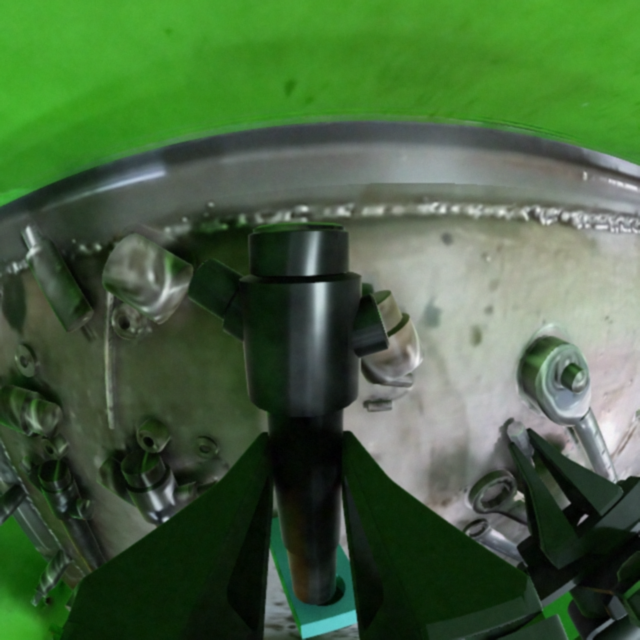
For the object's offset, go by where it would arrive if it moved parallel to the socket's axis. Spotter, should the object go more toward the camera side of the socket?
No

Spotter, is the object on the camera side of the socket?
Yes

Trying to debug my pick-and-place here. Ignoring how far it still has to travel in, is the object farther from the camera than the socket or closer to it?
Closer

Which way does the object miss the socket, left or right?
left

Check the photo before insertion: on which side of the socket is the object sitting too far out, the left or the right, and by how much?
The left, 4 mm

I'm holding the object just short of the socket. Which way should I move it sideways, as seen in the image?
Right.
